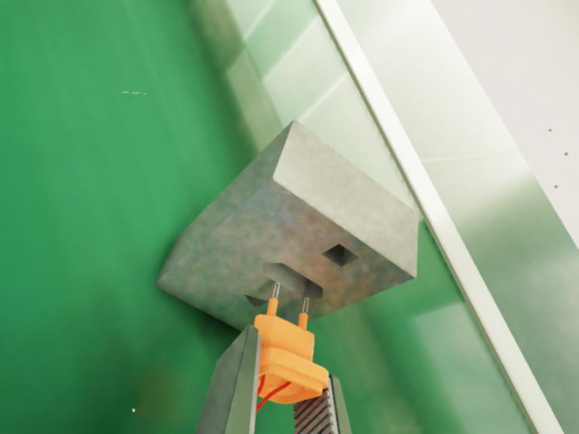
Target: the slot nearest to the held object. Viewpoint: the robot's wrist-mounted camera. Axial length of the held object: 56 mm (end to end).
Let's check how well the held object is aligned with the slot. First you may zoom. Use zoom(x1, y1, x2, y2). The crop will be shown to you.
zoom(180, 190, 420, 430)
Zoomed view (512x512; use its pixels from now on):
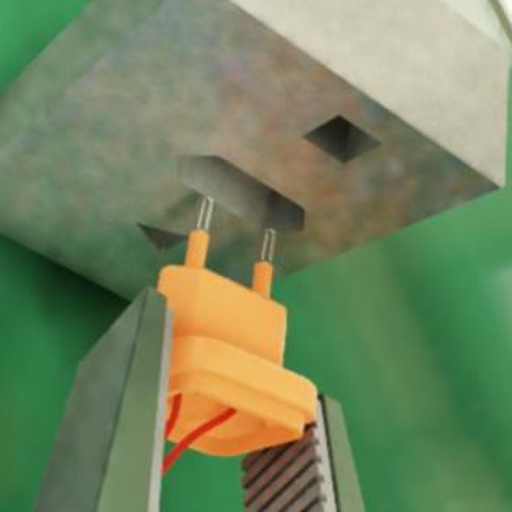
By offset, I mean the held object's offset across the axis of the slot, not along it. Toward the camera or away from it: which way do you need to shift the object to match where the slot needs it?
Toward
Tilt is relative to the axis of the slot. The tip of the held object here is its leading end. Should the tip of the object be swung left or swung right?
It should be swung right.
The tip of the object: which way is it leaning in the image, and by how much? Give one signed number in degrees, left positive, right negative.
5°
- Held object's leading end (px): (237, 215)
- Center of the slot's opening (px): (241, 194)
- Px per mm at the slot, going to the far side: 2.4
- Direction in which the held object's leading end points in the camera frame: [0.13, -0.75, 0.64]
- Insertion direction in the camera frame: [0.22, -0.74, 0.64]
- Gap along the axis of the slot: 1.3 mm
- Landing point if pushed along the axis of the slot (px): (239, 210)
